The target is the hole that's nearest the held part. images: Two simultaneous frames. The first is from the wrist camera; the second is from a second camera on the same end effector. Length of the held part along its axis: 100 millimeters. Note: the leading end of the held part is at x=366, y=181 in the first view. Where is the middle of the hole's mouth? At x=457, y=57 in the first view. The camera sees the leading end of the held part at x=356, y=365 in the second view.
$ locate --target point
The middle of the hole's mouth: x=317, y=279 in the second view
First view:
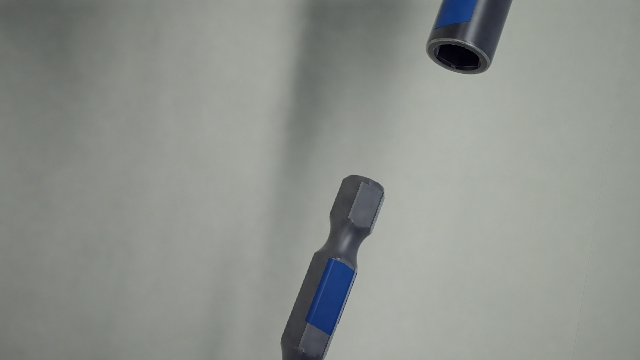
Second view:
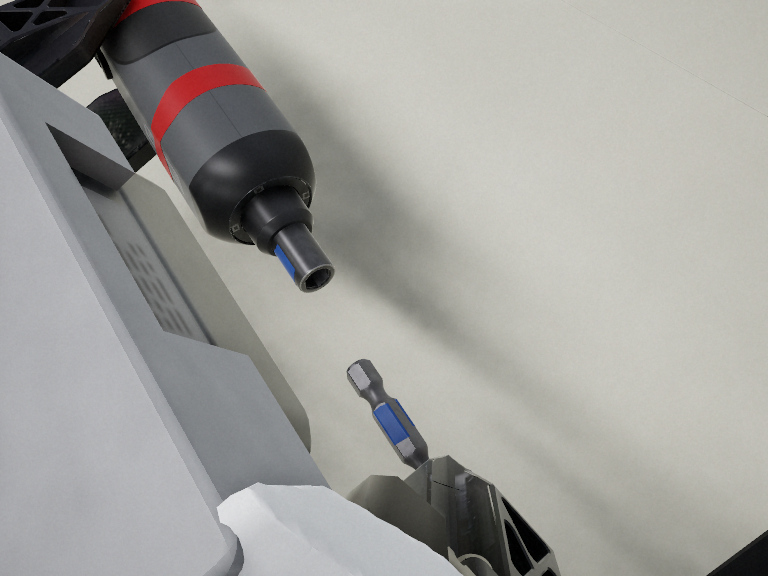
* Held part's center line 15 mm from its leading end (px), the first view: x=330, y=277
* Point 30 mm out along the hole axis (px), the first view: x=392, y=240
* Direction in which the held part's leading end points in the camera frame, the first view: [0.36, -0.91, 0.22]
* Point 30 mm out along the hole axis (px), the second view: x=382, y=372
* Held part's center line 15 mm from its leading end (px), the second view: x=389, y=416
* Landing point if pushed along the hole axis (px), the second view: x=309, y=296
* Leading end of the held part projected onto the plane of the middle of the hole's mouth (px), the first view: x=415, y=48

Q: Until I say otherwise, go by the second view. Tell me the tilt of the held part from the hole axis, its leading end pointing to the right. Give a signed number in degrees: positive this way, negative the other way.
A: 0.0

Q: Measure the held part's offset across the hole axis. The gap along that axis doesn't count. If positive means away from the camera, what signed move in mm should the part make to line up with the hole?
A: -5.1 mm

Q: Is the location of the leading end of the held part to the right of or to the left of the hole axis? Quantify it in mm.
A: 4.1 mm left

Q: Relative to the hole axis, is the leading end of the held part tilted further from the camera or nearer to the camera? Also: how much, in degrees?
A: 0.9° nearer

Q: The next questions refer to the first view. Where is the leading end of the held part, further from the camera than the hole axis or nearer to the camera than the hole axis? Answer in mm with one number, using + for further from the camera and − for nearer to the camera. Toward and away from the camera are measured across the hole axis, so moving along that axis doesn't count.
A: 1.6

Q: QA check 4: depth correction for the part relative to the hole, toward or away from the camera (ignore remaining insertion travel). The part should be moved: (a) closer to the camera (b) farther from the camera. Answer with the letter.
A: a

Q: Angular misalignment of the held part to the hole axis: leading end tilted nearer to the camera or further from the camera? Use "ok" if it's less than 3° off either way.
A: ok
